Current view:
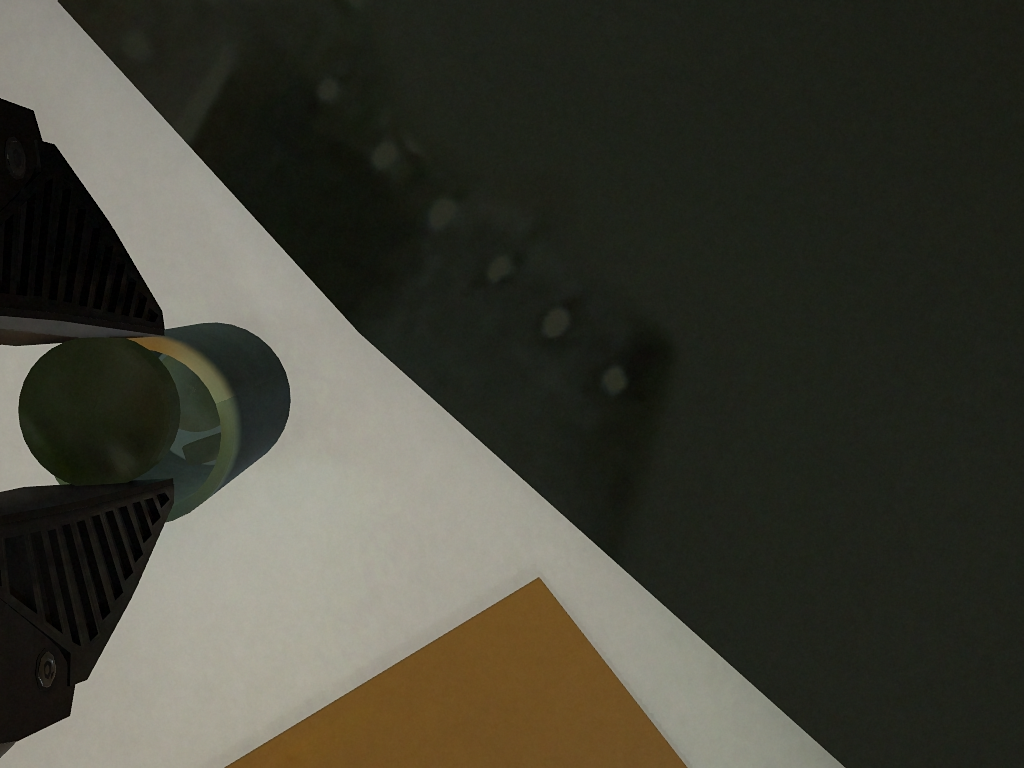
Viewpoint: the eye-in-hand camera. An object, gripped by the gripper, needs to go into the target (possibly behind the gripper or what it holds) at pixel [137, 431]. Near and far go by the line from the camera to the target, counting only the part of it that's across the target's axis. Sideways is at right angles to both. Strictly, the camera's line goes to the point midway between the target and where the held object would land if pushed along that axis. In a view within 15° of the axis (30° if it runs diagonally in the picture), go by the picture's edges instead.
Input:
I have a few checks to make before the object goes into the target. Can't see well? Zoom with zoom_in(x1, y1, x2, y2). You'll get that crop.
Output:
zoom_in(0, 170, 410, 580)
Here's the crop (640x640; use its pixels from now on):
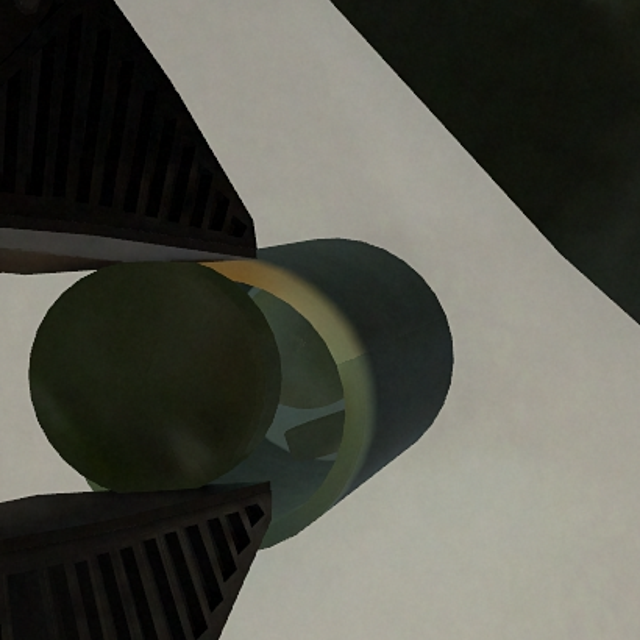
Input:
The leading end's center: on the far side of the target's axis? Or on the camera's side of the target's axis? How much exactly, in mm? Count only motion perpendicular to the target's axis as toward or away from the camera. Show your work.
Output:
Leading end at (167, 372), target at (214, 408)
Gap along the axis ≈ 25.7 mm
Pushed straight in, it lands at (234, 349)
Its miss has a component of 42.1 px towards the camera
Scale that way ≈ 7.87 px/mm
Offset = 42.1 / 7.87 = 5.3 mm
=> 5.3 mm to the camera's side
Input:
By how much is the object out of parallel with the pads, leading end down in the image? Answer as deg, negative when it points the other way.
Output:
-7
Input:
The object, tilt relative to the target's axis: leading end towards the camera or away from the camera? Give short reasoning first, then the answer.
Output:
If it were straight, the object would be seen about 19° from end-on
It's seen about 22° from end-on
Its rear end leans 22 - 19 = 3° away from the camera, so its leading end points towards the camera
=> Towards
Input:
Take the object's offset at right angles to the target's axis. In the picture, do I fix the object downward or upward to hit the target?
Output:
Fix it downward in the picture.
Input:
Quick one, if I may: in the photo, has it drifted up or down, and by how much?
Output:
Up, 6.0 mm
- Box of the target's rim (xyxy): [83, 279, 345, 536]
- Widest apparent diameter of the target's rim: 264 px
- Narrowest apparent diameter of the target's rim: 254 px
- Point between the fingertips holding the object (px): (144, 377)
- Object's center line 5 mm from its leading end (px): (151, 378)
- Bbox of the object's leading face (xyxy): [52, 257, 283, 486]
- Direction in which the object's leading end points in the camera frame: [0.02, -0.11, 0.99]
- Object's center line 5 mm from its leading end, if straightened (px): (152, 377)
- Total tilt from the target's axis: 2°
